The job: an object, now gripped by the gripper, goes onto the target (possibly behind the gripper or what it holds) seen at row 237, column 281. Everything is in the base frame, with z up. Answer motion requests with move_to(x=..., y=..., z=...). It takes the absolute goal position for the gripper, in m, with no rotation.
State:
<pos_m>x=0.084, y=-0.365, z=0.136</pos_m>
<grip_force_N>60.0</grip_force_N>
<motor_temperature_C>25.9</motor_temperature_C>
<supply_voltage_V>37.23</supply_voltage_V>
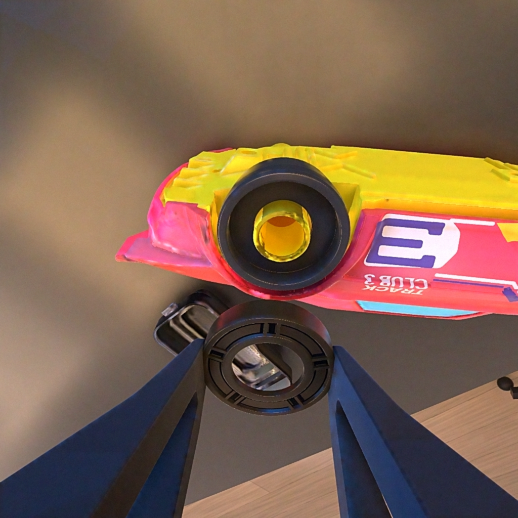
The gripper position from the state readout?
x=0.084, y=-0.365, z=0.136
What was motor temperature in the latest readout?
25.9 C
